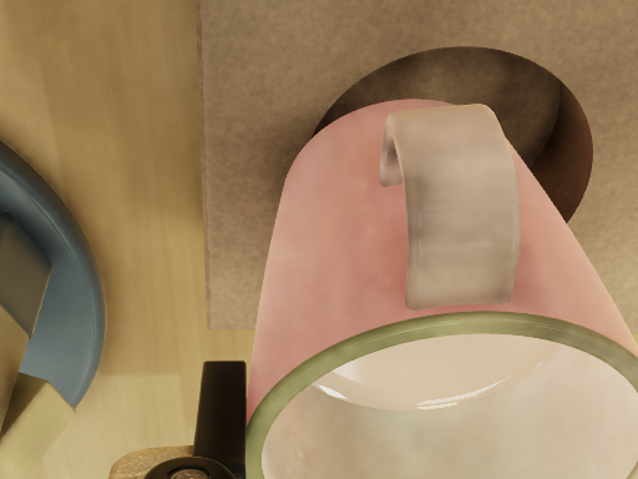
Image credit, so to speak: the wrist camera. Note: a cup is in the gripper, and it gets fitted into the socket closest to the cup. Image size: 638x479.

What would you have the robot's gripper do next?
Tilt the cup's rear end 4° closer to the camera, pivoting on its leading end. Move the cup 10.0 mm right. Then push it straight in.
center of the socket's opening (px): (445, 178)
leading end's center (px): (399, 193)
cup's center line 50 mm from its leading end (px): (436, 381)
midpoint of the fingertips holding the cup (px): (421, 395)
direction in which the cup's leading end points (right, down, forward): [-0.01, -0.66, 0.75]
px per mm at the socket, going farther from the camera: 3.9
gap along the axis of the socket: 1.9 mm
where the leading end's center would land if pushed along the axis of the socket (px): (398, 188)
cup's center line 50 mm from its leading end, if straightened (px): (435, 366)
